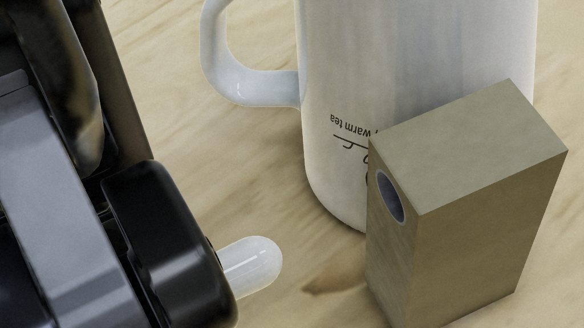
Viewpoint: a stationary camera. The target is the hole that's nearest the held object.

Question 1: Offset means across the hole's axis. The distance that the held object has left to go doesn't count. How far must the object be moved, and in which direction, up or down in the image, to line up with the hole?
1.1 mm up

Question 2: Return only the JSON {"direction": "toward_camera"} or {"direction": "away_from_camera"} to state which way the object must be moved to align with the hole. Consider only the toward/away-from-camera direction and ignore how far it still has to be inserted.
{"direction": "toward_camera"}

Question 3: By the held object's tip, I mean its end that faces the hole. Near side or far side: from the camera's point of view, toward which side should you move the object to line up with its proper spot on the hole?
Near side

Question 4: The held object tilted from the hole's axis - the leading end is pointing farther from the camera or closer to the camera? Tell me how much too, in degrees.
farther, 4 degrees

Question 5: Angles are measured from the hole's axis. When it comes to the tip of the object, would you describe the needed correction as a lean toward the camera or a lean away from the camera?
Toward
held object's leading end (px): (279, 250)
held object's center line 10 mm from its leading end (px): (244, 267)
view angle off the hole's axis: 74 degrees
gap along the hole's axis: 31.4 mm
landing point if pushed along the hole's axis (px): (390, 202)
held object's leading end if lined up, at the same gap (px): (279, 245)
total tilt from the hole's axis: 4 degrees
